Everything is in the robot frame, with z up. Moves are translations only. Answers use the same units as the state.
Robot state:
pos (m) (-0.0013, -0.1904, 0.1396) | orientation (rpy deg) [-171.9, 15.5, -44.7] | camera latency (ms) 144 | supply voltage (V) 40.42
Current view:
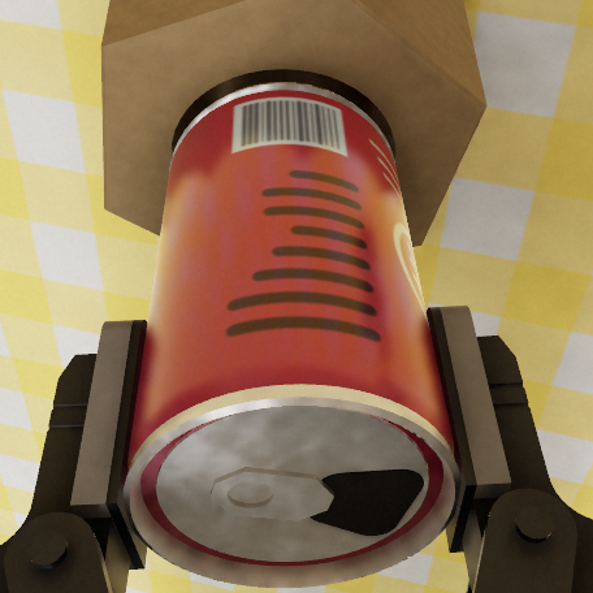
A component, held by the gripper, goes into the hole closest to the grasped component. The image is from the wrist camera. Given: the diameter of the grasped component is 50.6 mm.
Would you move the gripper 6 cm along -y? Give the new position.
(-0.0013, -0.2504, 0.1396)
